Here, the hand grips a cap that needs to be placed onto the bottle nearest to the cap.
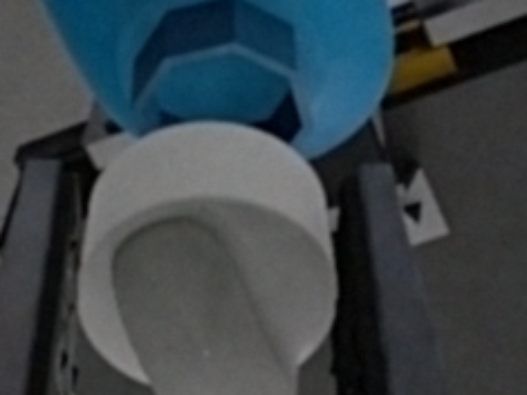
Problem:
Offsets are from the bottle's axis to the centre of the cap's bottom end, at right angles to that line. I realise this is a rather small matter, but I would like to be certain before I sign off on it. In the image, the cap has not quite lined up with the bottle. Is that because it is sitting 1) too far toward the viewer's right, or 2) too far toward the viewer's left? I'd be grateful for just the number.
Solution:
2
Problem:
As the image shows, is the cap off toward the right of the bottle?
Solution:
No
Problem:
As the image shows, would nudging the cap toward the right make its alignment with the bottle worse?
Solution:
No
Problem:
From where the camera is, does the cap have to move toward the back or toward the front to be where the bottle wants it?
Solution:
front
